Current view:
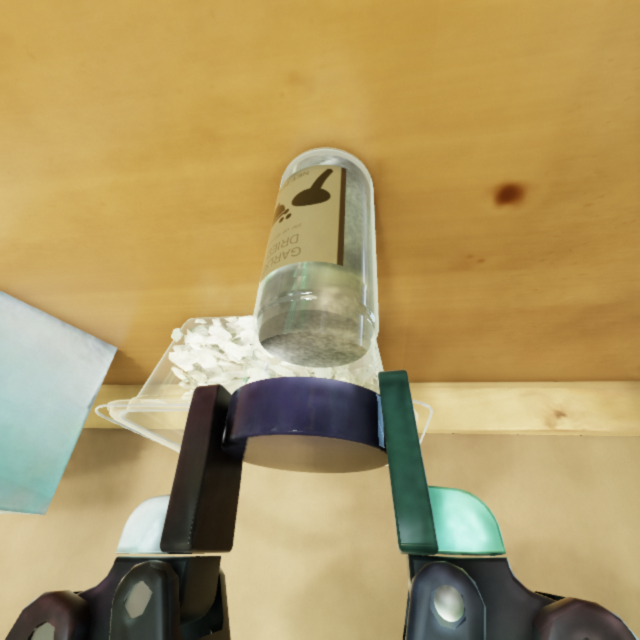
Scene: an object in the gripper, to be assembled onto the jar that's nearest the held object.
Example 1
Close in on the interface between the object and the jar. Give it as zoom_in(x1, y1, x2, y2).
zoom_in(150, 260, 430, 540)
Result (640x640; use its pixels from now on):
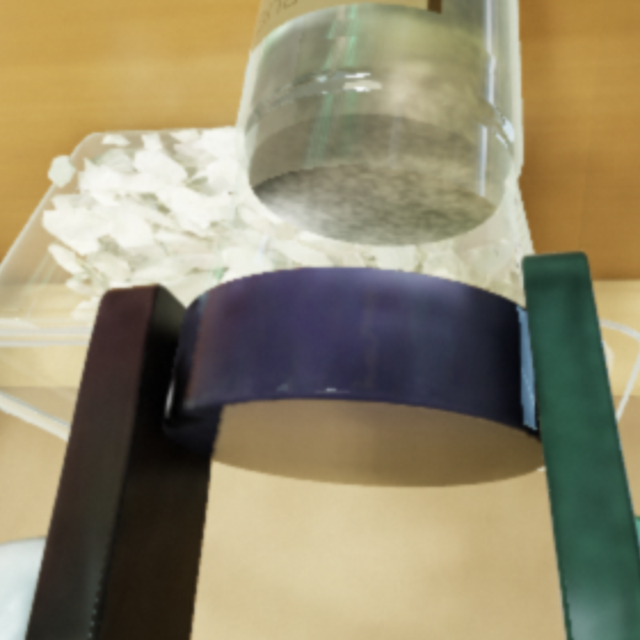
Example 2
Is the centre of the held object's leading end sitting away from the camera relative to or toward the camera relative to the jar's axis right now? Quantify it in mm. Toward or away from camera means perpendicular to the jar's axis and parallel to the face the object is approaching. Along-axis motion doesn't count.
3.0 mm toward
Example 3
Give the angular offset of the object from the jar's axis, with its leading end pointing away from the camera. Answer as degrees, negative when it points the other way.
-1
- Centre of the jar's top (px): [375, 189]
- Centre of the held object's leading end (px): [366, 340]
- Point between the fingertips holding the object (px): [356, 292]
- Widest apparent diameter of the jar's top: 259 px
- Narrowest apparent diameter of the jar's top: 131 px
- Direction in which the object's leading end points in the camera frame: [0.05, -0.83, 0.55]
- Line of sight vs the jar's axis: 60°
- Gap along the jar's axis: 23.3 mm
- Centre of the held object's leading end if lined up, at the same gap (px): [362, 348]
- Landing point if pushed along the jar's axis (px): [379, 178]
